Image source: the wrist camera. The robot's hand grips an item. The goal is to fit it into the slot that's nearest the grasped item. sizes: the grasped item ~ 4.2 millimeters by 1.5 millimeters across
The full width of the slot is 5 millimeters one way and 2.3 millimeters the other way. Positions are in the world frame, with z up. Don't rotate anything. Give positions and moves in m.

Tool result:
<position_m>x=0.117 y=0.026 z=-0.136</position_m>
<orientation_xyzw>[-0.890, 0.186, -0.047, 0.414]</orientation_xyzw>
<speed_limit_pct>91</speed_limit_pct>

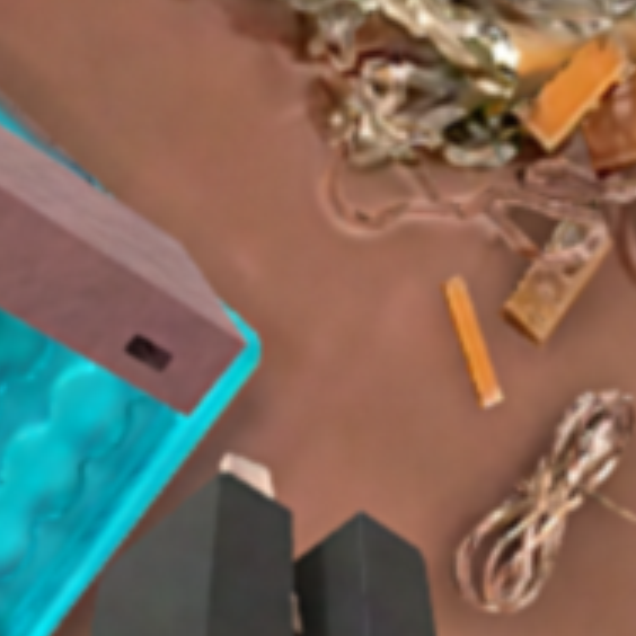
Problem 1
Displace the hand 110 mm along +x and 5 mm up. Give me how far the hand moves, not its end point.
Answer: x=0.110 y=0.000 z=0.005
